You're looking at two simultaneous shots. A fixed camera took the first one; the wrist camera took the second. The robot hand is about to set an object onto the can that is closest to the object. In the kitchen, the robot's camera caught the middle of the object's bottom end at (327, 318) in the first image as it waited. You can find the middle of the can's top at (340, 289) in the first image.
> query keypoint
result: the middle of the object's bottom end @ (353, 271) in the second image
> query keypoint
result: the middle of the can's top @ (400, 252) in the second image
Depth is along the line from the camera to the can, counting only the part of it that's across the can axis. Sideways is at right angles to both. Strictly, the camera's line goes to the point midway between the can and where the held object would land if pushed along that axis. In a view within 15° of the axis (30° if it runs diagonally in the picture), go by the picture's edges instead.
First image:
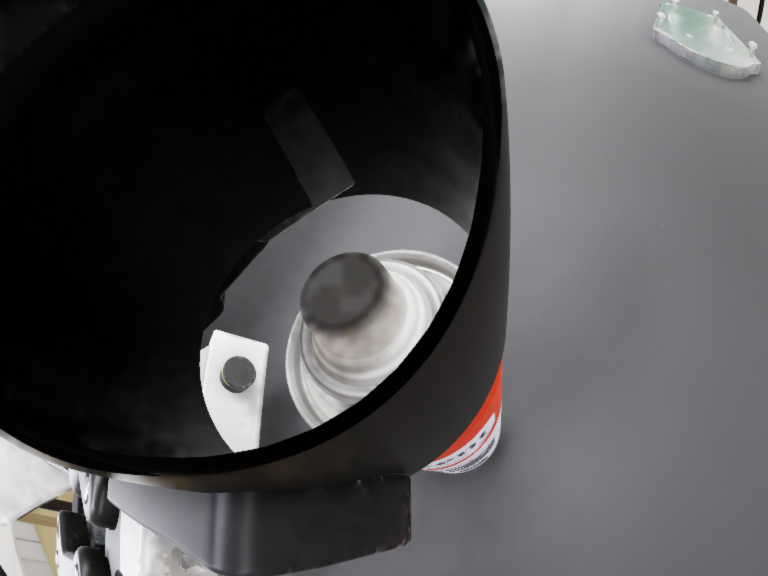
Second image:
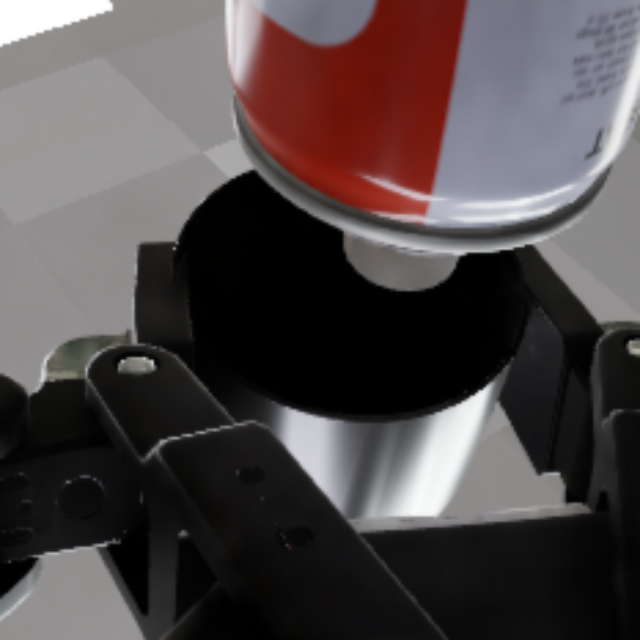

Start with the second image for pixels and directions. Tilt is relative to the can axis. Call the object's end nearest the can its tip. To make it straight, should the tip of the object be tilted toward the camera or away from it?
The tip should be tilted 2° away from the camera.
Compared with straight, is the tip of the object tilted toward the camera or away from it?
The tip is tilted 2° toward the camera.
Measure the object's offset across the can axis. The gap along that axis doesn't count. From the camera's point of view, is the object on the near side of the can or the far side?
The near side.
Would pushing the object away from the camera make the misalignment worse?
No
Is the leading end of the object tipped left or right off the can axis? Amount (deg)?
Right, 1°
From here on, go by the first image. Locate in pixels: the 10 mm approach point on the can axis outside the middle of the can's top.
(314, 255)
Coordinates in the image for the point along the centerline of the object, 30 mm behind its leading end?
(207, 177)
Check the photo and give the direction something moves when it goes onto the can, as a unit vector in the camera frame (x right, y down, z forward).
[0.30, 0.50, 0.82]
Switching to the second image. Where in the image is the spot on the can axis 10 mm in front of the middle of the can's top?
(391, 301)
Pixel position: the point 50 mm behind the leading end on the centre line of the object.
(314, 463)
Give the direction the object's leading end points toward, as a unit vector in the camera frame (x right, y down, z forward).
[-0.03, -0.72, -0.69]
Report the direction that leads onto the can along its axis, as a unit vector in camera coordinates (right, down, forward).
[-0.03, -0.75, -0.66]
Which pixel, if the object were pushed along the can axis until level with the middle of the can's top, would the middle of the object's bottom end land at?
(355, 256)
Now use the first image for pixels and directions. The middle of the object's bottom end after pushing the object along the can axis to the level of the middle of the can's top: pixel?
(335, 326)
